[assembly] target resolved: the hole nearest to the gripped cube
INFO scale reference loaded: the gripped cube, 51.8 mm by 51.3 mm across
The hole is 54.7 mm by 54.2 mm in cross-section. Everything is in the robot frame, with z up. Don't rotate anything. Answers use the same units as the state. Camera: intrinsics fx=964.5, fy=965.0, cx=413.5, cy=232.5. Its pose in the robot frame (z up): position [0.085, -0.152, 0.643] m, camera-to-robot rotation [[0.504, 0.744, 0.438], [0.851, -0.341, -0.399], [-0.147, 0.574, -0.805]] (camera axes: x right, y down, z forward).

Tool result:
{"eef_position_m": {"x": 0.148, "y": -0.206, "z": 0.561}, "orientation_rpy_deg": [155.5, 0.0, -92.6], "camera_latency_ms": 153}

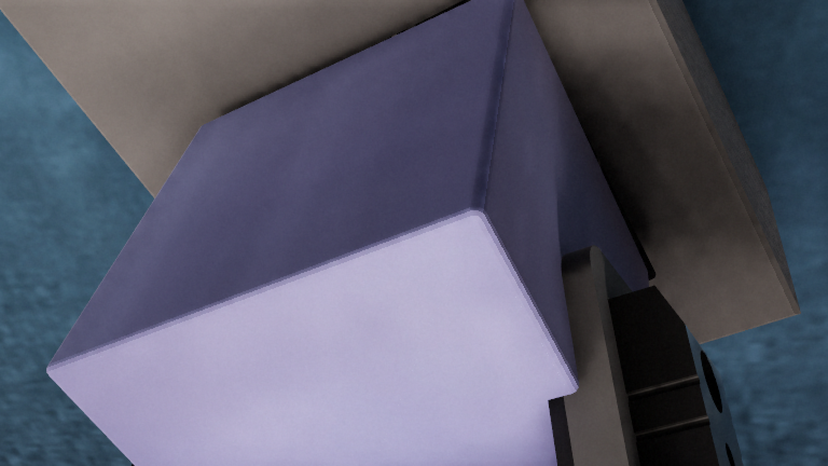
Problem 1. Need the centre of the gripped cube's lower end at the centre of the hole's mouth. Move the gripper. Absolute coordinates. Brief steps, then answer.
Now at {"x": 0.148, "y": -0.206, "z": 0.561}
Move by {"x": 0.003, "y": -0.002, "z": -0.003}
x: 0.148 + 0.003 = 0.151
y: -0.206 - 0.002 = -0.208
z: 0.561 - 0.003 = 0.558
Answer: {"x": 0.151, "y": -0.208, "z": 0.558}
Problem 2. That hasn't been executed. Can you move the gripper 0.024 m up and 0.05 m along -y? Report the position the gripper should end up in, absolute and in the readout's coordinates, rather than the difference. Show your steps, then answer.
Now at {"x": 0.148, "y": -0.206, "z": 0.561}
Move by {"x": 0.000, "y": -0.050, "z": 0.024}
x: 0.148 + 0.000 = 0.148
y: -0.206 - 0.050 = -0.256
z: 0.561 + 0.024 = 0.585
Answer: {"x": 0.148, "y": -0.256, "z": 0.585}
